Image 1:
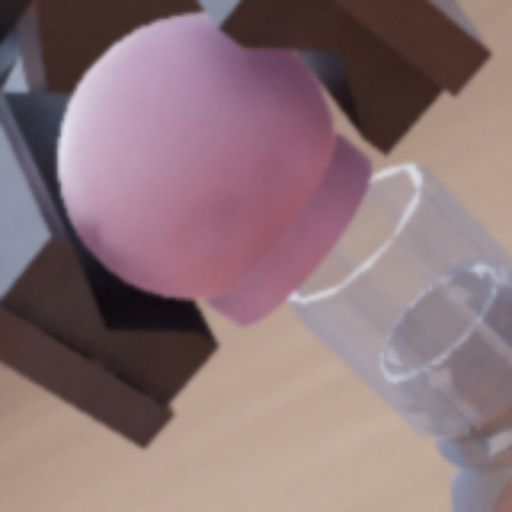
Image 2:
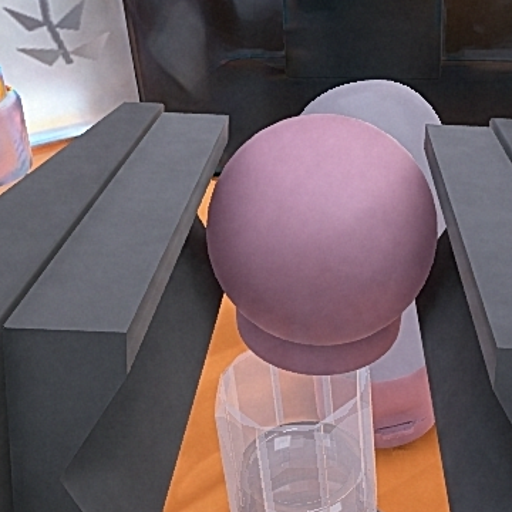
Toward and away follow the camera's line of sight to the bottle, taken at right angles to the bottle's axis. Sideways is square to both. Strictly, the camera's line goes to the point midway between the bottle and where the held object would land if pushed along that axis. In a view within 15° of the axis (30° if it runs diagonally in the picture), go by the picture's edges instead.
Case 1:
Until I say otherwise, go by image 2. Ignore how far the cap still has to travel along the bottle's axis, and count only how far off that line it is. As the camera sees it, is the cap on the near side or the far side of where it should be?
the far side
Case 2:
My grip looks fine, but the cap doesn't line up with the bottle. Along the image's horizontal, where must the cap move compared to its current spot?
To the left of it.
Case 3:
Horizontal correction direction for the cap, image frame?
left
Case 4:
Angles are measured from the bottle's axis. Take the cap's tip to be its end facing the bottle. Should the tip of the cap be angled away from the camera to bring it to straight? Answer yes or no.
no
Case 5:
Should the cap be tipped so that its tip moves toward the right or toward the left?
Its tip should move toward the right.
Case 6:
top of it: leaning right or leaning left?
right
